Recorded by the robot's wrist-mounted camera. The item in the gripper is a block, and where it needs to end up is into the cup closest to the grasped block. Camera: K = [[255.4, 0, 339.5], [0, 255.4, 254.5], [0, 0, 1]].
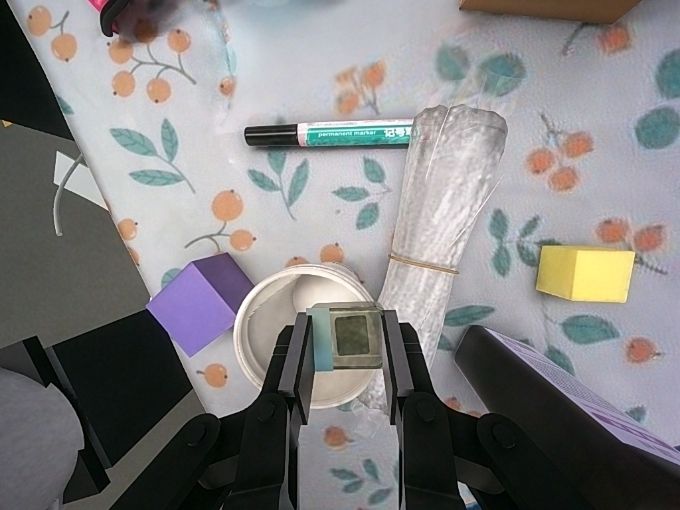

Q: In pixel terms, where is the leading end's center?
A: (348, 328)

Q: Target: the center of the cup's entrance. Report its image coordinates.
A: (306, 342)

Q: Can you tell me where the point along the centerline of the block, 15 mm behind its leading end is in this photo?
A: (346, 340)

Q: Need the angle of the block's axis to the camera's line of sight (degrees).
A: 18°

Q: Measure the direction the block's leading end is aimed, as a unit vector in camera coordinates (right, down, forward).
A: [0.07, -0.03, 1.00]

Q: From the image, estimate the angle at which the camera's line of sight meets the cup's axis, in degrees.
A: 28°

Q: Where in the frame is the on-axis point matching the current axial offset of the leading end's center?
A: (305, 345)

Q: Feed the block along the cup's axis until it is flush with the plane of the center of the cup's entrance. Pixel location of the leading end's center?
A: (348, 326)

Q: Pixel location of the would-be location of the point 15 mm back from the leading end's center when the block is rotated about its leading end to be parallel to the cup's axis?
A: (346, 343)

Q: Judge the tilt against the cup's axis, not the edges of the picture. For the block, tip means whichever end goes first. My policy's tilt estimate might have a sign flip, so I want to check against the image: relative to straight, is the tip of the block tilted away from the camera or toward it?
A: The tip is tilted away from the camera.

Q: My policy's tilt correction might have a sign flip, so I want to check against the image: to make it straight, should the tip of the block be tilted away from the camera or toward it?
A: The tip should be tilted toward the camera.

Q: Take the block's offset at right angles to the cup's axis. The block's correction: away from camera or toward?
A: Away from the camera.

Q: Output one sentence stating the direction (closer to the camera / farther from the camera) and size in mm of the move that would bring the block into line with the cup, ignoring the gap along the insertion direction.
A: Move it 15 mm farther from the camera.
